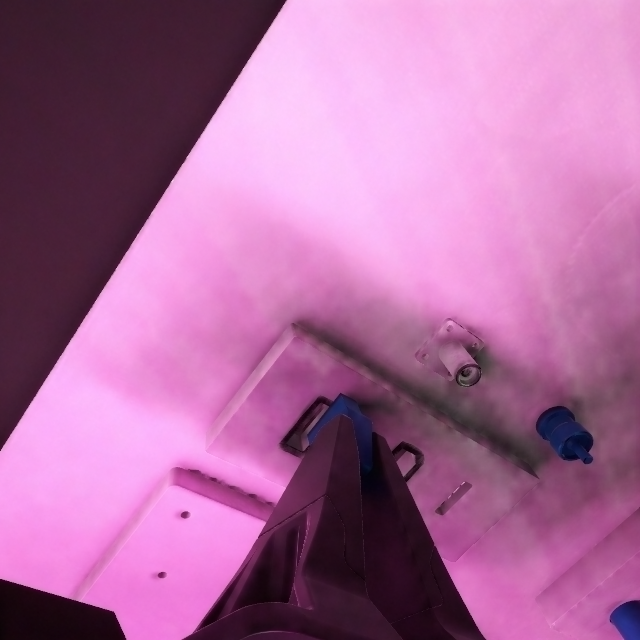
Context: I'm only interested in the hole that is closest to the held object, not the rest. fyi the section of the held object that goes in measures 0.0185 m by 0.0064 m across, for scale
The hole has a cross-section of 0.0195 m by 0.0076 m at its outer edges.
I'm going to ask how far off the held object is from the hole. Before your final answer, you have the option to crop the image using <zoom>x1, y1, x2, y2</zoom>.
<zoom>240, 340, 410, 510</zoom>
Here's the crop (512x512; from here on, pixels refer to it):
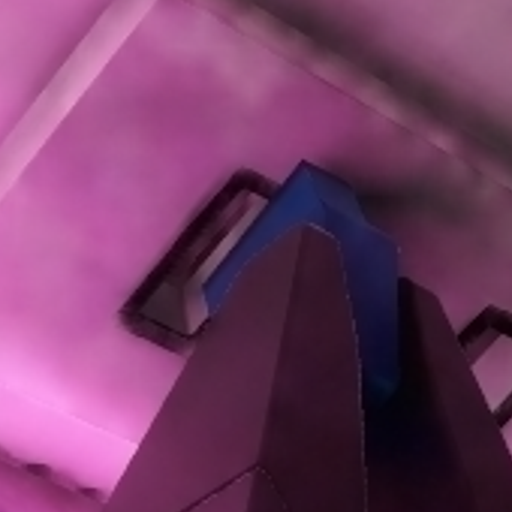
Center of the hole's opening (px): (216,266)
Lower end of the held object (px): (275,235)
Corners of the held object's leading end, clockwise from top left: (302,158), (350,183), (249,309), (201,286)
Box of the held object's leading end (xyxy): [201, 158, 350, 309]
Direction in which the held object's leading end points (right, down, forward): [-0.17, -0.42, 0.89]
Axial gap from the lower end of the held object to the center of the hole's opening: 1.2 mm
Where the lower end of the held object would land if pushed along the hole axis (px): (273,228)
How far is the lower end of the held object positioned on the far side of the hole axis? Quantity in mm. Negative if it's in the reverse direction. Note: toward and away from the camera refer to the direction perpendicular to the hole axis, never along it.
-2.8
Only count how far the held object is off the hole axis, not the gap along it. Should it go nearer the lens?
No
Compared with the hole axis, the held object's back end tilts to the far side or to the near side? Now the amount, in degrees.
Near side, 1 deg
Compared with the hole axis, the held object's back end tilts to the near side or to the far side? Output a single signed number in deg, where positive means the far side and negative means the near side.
-1
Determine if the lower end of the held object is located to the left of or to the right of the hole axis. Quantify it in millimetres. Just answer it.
Right, 6.9 mm
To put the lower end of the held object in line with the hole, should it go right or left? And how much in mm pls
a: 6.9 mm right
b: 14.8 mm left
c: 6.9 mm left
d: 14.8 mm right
c
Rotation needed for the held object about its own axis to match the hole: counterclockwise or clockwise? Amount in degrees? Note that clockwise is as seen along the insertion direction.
Clockwise, 1 deg
